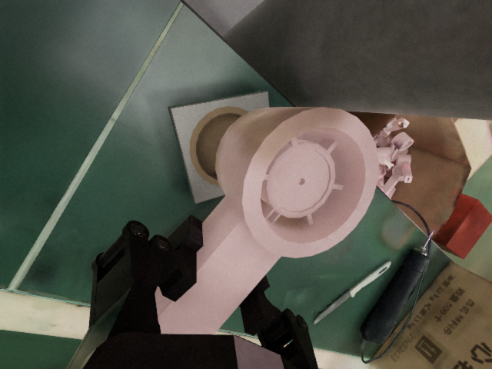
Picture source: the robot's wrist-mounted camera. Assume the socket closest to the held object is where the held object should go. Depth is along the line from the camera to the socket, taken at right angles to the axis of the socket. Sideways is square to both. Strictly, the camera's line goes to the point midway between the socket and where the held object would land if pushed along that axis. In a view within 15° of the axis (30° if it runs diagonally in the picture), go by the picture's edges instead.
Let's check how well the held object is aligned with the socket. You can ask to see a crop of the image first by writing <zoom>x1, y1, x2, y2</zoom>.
<zoom>120, 50, 350, 280</zoom>
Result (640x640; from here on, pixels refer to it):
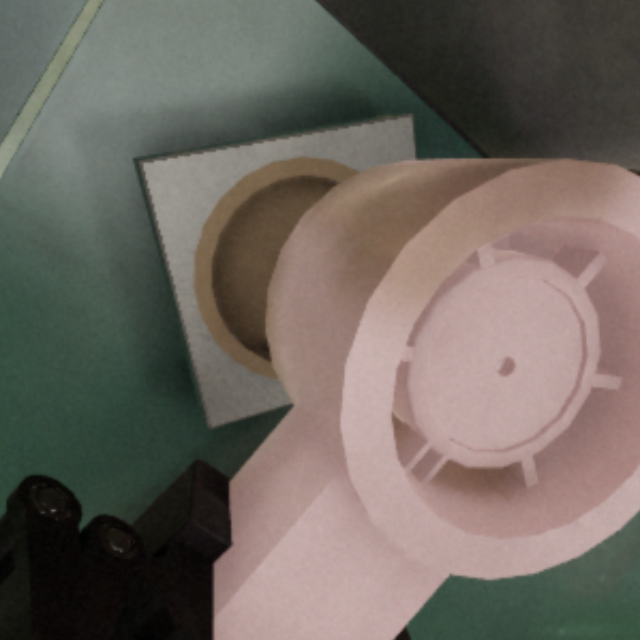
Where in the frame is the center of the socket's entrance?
[307, 275]
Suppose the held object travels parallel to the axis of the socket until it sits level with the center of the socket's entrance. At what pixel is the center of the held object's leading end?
[284, 245]
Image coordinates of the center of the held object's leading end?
[409, 313]
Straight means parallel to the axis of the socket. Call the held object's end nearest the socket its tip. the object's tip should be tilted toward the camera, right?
yes
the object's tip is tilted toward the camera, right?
no
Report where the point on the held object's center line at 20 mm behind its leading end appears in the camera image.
[454, 338]
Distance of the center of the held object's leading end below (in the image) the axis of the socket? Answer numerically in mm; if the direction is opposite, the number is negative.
-4.7
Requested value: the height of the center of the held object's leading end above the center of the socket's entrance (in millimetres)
92.6
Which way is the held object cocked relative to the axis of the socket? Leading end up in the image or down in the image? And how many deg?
0°
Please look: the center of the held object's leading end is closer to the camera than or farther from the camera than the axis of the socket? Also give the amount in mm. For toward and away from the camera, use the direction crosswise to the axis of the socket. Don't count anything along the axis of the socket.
12.3 mm closer
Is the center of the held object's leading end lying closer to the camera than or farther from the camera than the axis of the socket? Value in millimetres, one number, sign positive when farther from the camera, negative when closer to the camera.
-12.3
